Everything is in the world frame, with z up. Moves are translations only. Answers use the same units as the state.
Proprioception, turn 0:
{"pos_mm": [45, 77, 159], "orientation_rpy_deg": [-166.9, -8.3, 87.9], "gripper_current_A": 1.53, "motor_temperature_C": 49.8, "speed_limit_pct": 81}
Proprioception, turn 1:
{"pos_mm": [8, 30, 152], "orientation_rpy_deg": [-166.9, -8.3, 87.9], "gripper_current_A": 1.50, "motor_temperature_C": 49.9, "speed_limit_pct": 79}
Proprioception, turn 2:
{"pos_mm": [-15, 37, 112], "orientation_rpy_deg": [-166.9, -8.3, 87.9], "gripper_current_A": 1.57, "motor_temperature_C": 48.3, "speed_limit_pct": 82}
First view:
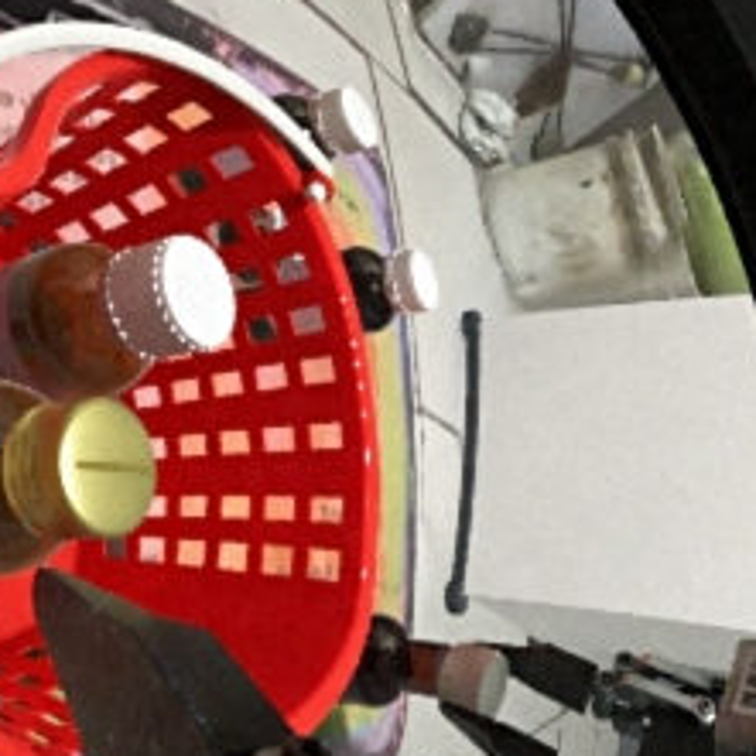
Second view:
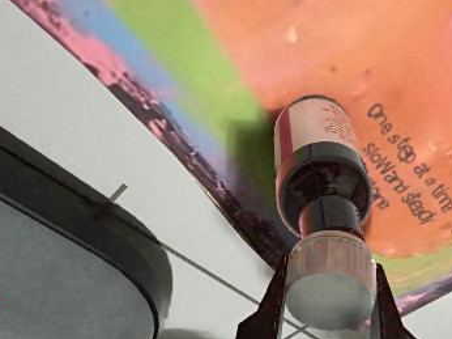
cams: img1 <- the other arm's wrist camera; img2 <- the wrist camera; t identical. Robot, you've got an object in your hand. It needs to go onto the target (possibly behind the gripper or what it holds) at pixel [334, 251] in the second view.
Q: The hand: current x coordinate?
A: -15
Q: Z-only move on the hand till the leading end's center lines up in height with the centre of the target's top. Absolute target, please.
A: [-15, 37, 106]
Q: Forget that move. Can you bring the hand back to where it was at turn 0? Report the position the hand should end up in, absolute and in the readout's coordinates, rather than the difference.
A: [45, 77, 159]
